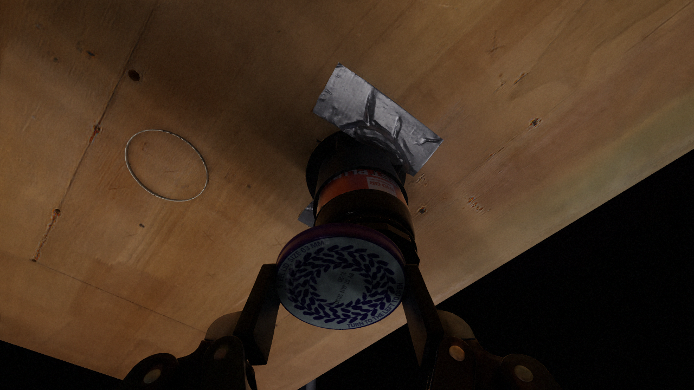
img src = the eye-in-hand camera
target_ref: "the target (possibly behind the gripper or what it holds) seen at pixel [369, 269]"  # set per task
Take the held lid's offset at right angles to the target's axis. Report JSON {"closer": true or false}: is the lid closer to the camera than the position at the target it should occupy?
{"closer": true}

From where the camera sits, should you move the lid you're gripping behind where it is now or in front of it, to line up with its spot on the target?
Behind

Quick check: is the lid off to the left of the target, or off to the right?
It's off to the left.

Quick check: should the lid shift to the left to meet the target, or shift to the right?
It should shift to the right.
